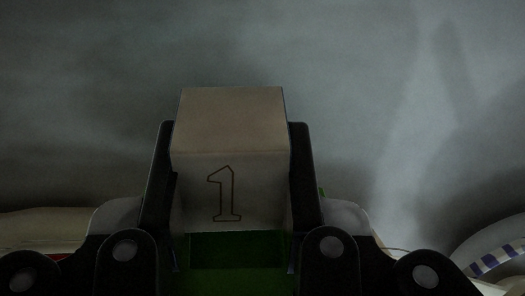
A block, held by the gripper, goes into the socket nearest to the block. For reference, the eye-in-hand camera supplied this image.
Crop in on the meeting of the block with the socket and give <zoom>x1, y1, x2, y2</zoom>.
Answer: <zoom>140, 46, 390, 296</zoom>
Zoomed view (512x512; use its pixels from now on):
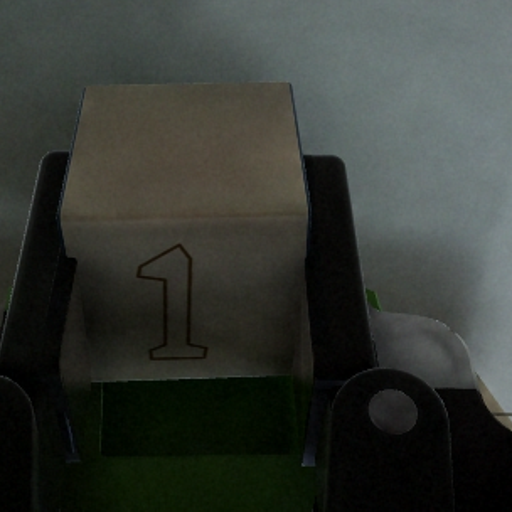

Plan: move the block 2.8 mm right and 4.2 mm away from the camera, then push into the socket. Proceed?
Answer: No. That move goes the wrong way. Tilt the block's back end 6.9 degrees right, pivoting on its leading end. Roll it 3.4 degrees counterclockwise, as seen from its back end. Move the block 2.8 mm right and 4.2 mm toward the camera. Then push it straight in.

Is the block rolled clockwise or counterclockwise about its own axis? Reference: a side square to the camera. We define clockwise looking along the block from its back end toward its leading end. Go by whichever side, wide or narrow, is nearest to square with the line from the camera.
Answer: Clockwise

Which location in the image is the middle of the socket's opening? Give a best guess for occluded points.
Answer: (205, 369)

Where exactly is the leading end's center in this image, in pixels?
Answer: (195, 303)

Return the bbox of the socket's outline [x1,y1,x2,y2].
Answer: [99, 296, 321, 456]

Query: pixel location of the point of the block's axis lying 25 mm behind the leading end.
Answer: (187, 170)

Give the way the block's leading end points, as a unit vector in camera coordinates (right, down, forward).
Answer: [0.00, 0.78, 0.63]

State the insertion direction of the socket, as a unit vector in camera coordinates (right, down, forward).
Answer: [-0.12, 0.78, 0.61]

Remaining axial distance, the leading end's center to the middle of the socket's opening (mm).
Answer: 9.6 mm

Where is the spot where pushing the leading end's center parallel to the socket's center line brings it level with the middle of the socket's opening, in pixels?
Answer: (190, 347)
